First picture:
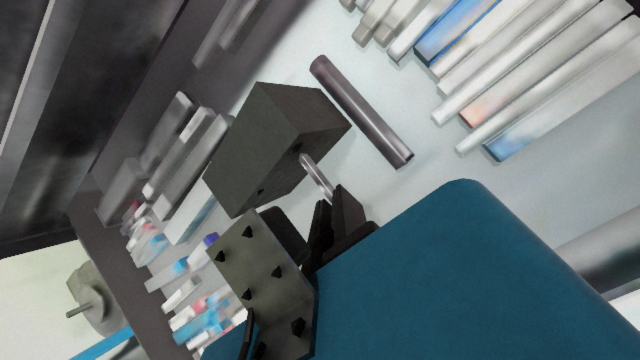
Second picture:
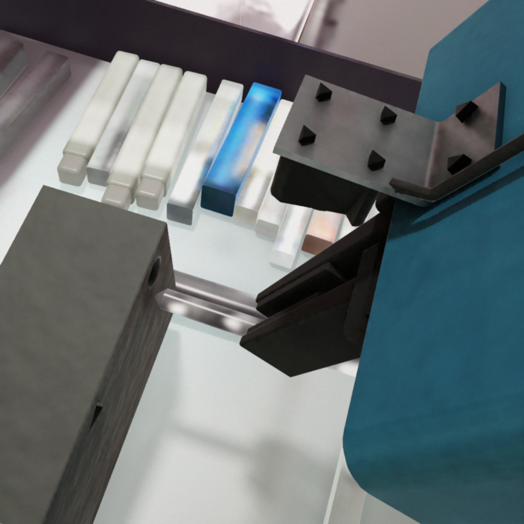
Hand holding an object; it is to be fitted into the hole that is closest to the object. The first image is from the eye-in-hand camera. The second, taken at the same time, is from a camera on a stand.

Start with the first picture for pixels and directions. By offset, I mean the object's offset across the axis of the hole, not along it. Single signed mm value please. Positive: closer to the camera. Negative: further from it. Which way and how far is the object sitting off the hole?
-9.7
